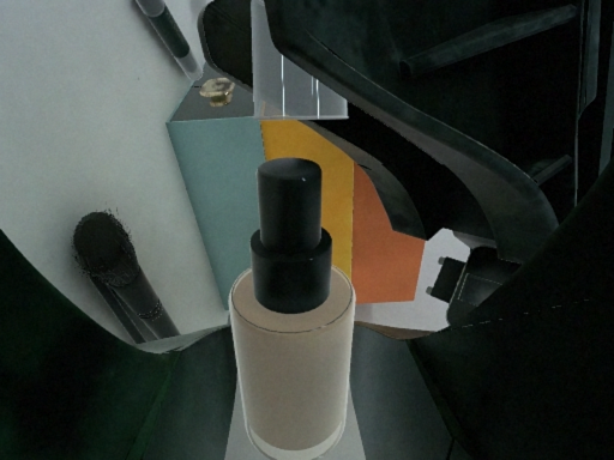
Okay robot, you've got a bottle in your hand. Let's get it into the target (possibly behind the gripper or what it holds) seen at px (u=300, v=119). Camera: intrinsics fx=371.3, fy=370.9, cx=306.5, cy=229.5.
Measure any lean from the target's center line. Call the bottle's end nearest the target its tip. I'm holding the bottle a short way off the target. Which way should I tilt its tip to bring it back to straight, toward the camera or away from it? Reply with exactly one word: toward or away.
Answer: away
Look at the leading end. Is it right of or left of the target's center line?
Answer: left
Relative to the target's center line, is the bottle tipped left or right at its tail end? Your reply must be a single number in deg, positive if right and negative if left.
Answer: 0
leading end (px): (289, 166)
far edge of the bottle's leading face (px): (289, 155)
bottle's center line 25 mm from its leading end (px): (291, 252)
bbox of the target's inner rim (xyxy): [255, 118, 346, 119]
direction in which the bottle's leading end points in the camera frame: [0.00, -0.87, -0.49]
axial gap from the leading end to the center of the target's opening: 0.0110 m
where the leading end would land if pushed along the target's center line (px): (287, 119)
